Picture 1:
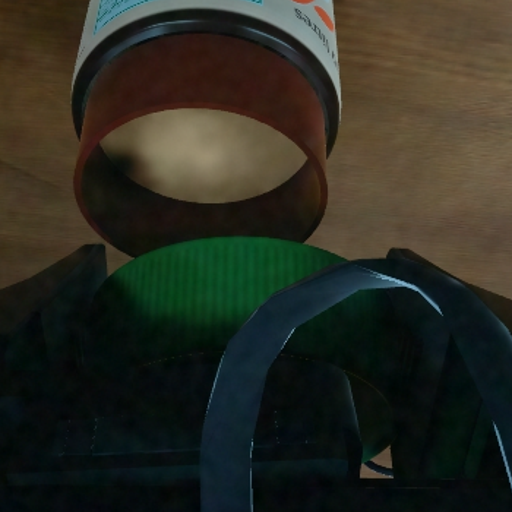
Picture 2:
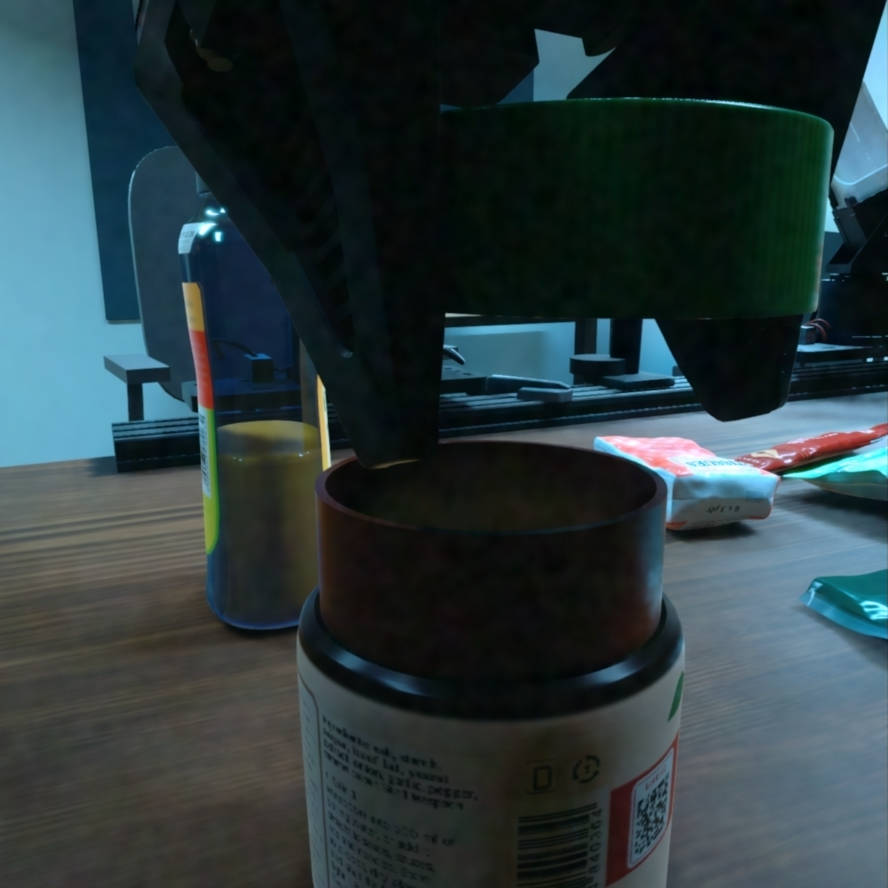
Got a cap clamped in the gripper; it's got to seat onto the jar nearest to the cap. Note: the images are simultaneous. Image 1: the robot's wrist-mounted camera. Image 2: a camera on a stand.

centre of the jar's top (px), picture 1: (200, 198)
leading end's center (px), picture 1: (242, 329)
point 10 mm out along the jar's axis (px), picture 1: (198, 231)
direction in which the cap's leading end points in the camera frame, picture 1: [0.02, -0.84, 0.55]
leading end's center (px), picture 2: (580, 303)
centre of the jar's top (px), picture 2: (488, 477)
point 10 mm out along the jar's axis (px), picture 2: (488, 419)
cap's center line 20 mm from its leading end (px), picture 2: (586, 170)
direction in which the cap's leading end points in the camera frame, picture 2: [-0.01, 0.97, 0.23]
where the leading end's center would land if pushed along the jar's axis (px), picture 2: (574, 482)
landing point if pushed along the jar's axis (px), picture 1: (244, 228)

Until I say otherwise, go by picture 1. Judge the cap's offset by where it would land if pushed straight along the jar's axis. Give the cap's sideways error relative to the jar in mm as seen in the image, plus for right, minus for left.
+10.8 mm

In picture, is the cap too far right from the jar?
Yes

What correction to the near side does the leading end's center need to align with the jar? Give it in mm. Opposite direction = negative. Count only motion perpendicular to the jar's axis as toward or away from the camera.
9.9

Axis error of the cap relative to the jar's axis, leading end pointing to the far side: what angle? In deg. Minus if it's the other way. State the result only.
-0.9

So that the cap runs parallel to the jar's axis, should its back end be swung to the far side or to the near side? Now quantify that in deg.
near side, 0.9°

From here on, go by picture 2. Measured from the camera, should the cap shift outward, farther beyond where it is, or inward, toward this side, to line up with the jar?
Outward
